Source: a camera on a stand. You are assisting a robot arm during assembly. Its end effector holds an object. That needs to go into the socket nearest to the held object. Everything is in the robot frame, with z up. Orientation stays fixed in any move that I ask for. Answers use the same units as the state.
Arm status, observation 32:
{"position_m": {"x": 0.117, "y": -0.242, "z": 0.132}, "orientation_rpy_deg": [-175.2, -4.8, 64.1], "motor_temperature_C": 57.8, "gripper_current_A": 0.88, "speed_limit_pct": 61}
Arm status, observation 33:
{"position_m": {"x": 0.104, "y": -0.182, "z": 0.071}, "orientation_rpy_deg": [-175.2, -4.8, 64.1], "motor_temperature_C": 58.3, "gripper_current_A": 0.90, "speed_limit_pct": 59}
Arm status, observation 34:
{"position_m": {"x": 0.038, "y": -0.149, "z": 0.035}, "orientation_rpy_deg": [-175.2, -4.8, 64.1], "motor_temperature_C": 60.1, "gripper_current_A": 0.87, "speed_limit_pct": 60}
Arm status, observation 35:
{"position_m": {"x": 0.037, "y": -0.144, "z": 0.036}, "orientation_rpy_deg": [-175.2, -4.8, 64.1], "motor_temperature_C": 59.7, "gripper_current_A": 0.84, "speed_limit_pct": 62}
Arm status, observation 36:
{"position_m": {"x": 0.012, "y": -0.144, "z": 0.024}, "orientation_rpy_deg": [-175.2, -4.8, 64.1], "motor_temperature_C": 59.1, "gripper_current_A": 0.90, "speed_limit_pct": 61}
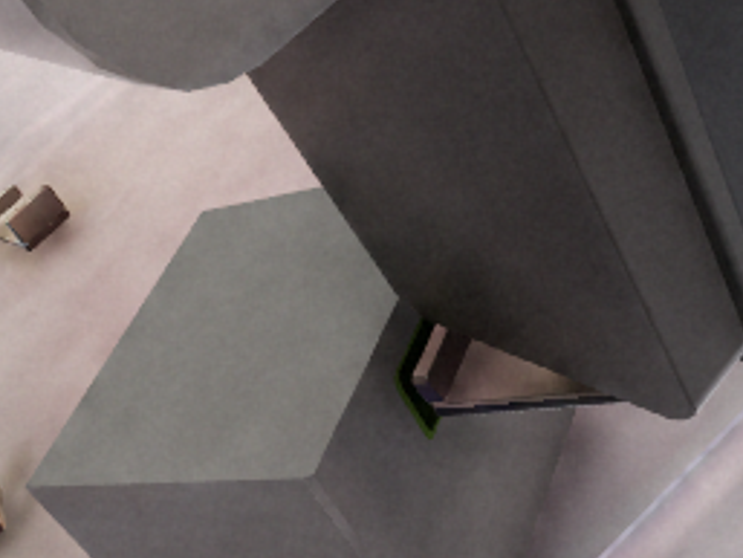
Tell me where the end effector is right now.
{"x": 0.012, "y": -0.144, "z": 0.024}

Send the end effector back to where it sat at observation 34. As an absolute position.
{"x": 0.038, "y": -0.149, "z": 0.035}
